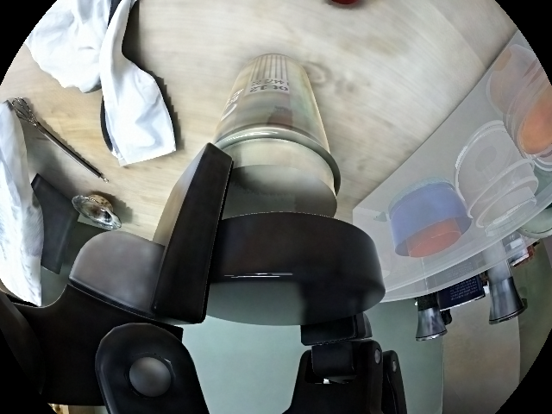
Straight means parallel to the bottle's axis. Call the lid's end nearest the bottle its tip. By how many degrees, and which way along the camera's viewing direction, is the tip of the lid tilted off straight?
6.8° away from the camera
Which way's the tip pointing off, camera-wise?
Away from the camera.
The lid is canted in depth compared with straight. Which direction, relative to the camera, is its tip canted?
Away from the camera
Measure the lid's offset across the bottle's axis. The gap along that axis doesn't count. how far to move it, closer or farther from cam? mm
farther, 4.1 mm
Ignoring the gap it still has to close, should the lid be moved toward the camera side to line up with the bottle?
No
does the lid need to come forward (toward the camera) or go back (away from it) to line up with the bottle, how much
back, 4.1 mm
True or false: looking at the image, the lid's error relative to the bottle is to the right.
True
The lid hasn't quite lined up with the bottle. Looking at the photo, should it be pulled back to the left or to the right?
It should be pulled back to the left.
